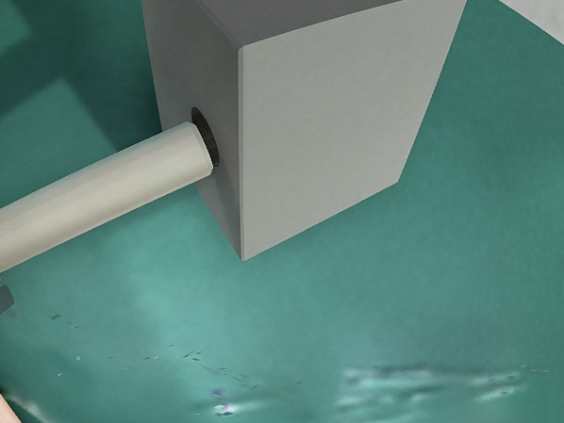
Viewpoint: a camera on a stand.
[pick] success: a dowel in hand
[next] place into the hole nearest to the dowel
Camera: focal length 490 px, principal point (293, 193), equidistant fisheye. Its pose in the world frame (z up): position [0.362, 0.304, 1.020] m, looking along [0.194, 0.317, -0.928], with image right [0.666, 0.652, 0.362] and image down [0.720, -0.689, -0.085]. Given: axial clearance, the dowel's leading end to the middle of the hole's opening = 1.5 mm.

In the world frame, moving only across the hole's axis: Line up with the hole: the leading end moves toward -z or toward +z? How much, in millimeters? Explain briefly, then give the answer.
Move toward the bottom of the picture ≈ -1.4 mm, along [0.93, -0.34, -0.10]
Move further from the camera ≈ 2.6 mm, along [-0.09, 0.03, -1.00]
z: -1.4 × -0.1 + 2.6 × -1.0 = -2.5 mm
Final answer: -z, 2.5 mm

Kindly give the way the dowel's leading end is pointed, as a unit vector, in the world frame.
[0.34, 0.93, 0.16]

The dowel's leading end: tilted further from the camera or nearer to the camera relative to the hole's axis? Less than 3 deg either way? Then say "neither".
nearer

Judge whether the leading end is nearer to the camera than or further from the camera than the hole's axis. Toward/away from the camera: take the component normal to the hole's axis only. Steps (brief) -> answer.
Leading end at (203, 145), hole at (204, 137)
Gap along the axis ≈ 1.5 mm
Pushed straight in, it lands at (210, 142)
Its miss has a component of 3.5 px nearer to the camera
Scale that way ≈ 1.37 px/mm
Offset = 3.5 / 1.37 = 2.6 mm
Final answer: nearer

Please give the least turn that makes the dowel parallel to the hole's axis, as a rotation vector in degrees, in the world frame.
[-9, 3, 0]

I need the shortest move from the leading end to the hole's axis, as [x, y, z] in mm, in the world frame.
[-1.5, 0.6, -2.4]

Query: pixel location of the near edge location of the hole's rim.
(212, 133)

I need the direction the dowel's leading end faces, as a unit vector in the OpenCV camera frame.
[0.89, -0.41, 0.21]

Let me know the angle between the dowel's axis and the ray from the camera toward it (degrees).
85 deg

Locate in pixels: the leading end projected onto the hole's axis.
(197, 140)
